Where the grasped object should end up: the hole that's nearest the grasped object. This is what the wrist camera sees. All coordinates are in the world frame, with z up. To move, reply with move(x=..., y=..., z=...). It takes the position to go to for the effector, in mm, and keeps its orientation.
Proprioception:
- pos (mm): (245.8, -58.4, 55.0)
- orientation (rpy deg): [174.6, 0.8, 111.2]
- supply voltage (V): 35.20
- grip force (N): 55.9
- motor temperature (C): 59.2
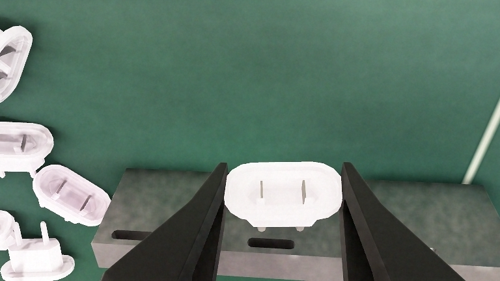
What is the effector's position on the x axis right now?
245.8 mm
